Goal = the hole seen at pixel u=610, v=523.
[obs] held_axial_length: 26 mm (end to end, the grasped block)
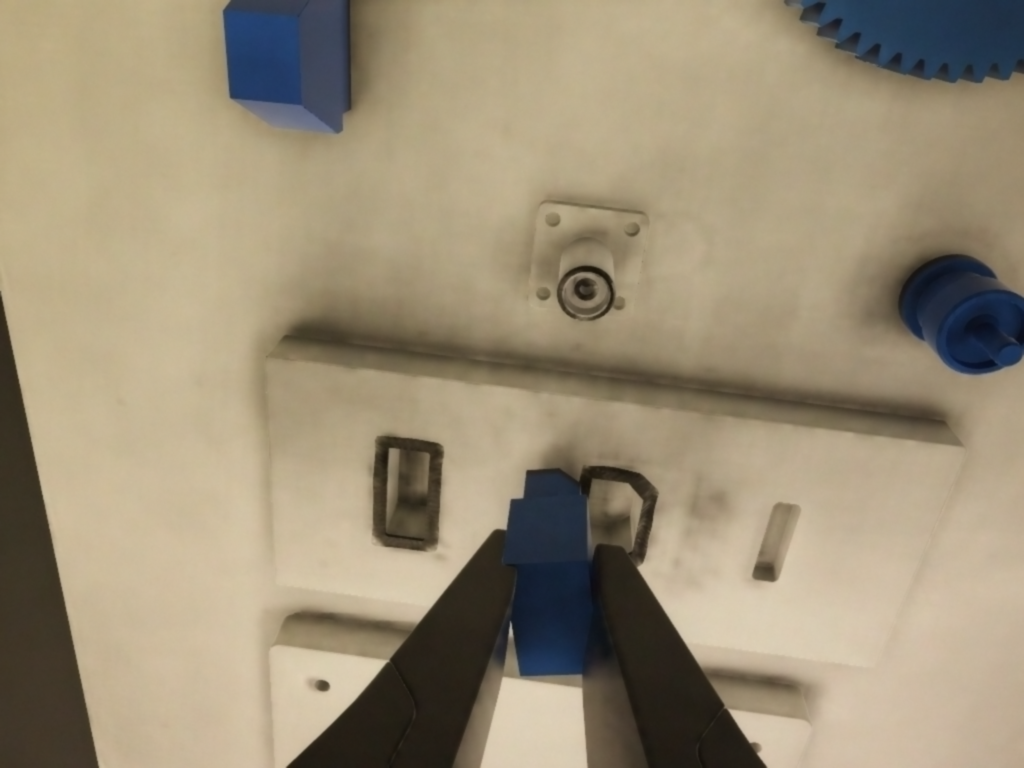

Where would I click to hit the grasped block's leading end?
[557, 511]

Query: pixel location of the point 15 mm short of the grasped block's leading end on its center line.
[554, 568]

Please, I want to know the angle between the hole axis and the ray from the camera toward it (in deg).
37

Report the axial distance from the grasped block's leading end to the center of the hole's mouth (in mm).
3

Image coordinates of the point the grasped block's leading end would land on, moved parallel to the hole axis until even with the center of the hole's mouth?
[558, 499]

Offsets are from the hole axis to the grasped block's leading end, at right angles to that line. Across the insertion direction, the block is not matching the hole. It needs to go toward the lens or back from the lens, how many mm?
Back from the lens, 5 mm.

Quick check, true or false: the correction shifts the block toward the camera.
False

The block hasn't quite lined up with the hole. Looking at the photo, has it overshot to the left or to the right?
It has overshot to the left.

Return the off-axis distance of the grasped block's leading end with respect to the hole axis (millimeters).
10
